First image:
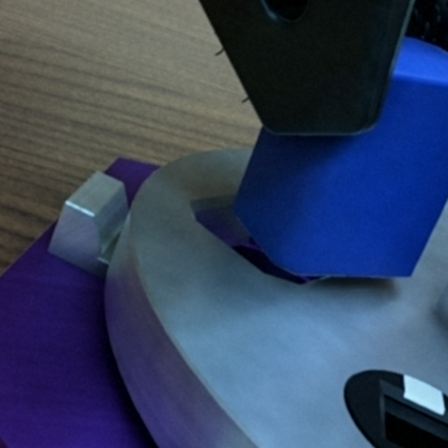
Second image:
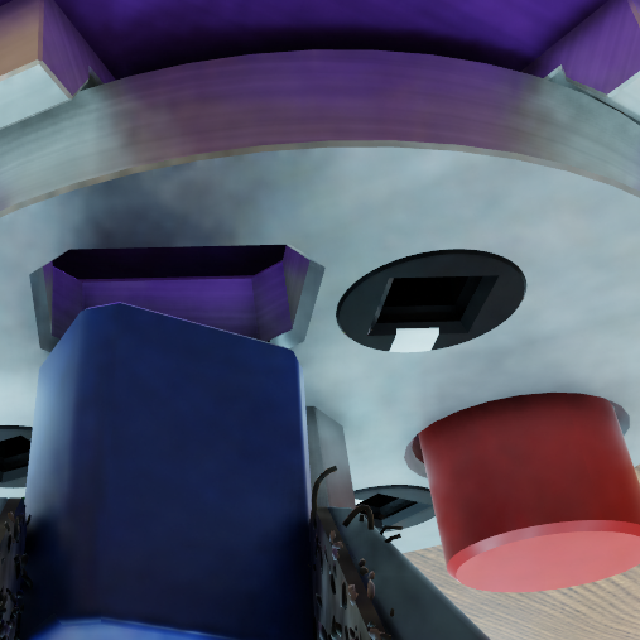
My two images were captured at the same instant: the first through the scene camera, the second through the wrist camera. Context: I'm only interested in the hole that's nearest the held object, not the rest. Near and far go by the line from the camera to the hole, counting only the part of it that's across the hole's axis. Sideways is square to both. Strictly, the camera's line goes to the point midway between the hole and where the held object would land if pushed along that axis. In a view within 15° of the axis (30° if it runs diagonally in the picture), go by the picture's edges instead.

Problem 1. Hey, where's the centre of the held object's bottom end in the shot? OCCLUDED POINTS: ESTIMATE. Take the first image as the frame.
[319, 242]
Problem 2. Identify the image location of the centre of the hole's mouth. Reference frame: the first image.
[281, 231]
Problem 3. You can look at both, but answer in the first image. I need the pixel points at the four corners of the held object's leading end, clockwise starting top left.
[220, 203], [352, 212], [423, 282], [279, 278]
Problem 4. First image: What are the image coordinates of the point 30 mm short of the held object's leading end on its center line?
[394, 65]
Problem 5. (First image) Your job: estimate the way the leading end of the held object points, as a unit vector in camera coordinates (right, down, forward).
[-0.25, 0.90, 0.37]
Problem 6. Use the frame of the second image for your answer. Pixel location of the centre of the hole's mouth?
[175, 309]
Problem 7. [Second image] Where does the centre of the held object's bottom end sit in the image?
[170, 361]
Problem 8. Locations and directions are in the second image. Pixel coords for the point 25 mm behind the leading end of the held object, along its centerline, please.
[165, 587]
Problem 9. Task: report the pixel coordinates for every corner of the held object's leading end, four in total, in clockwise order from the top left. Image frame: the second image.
[92, 288], [317, 350], [233, 421], [31, 372]
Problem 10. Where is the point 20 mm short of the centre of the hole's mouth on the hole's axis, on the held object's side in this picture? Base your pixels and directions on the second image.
[186, 487]
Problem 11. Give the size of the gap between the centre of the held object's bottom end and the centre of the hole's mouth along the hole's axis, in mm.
2.5 mm
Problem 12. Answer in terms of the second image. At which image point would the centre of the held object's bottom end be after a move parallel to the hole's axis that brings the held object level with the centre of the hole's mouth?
[169, 342]
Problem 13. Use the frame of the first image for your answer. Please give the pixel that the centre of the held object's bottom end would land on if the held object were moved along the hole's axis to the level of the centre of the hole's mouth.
[313, 255]
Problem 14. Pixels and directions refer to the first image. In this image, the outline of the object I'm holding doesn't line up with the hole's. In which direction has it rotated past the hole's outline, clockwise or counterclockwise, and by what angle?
Clockwise, 23°.
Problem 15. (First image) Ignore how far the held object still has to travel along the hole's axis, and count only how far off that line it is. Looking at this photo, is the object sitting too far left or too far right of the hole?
It's sitting too far right.
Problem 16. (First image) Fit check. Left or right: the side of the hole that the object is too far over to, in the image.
Right
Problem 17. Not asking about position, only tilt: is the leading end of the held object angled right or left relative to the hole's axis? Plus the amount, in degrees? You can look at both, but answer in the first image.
right, 2°
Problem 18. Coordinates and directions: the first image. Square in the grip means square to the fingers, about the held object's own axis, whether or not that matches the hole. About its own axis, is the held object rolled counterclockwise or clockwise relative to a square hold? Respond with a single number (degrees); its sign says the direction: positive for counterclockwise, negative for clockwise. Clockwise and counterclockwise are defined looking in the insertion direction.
-24
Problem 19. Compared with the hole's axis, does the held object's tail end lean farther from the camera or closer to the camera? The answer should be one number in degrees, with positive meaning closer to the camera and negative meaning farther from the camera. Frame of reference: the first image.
3
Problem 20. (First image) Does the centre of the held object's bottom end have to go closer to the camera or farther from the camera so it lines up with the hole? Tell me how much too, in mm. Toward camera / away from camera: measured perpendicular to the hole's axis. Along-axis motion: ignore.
farther, 3.1 mm
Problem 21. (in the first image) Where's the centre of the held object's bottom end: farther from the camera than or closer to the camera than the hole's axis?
closer
